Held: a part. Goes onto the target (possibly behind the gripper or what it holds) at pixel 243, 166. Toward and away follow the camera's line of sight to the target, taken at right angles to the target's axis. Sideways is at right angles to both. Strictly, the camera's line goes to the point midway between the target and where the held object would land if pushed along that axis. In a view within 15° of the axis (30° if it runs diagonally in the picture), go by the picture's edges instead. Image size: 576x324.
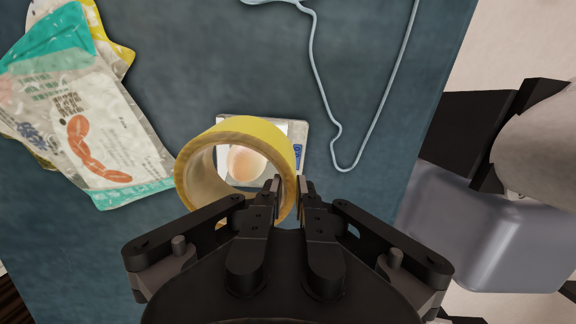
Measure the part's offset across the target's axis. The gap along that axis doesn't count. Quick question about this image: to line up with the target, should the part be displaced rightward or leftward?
It should be displaced leftward.
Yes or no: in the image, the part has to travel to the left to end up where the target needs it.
Yes
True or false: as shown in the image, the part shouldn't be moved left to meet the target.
False
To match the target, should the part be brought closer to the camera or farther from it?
Farther
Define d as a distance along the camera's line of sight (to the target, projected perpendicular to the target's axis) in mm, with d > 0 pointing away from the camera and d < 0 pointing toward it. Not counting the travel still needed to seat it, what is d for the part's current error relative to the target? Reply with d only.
-11.7
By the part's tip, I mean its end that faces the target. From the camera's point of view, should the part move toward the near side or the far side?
Toward the far side.
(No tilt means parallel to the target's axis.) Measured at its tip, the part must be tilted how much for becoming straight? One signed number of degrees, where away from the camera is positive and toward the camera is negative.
+7°
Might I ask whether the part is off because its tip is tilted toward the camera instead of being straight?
Yes
